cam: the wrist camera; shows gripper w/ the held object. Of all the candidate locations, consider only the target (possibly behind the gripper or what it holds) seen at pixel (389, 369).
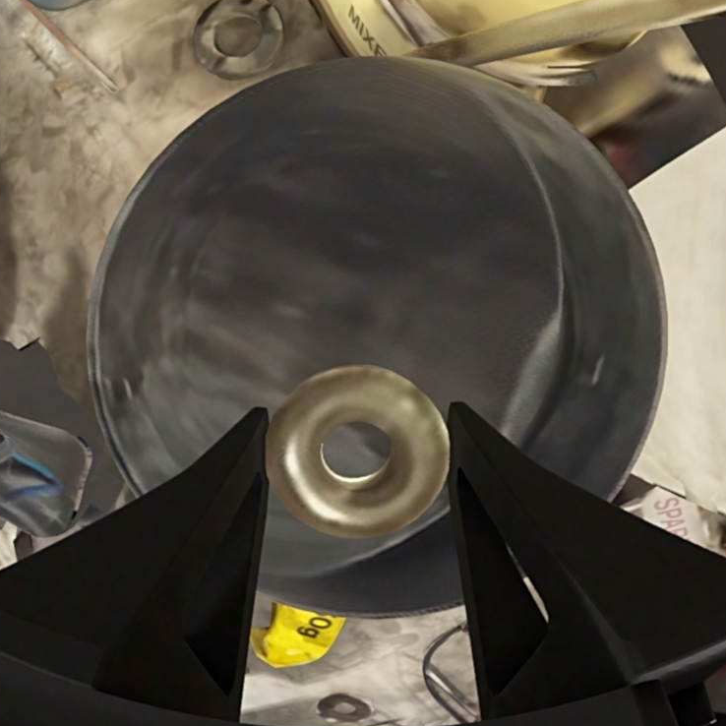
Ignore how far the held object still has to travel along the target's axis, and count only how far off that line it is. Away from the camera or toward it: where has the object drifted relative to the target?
Away from it
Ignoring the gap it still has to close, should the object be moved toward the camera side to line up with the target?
Yes
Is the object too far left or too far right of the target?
left
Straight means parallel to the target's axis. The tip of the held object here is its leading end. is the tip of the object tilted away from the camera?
yes
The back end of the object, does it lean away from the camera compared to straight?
No
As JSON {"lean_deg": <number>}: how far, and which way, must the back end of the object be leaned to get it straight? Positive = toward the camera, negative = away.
{"lean_deg": -9}
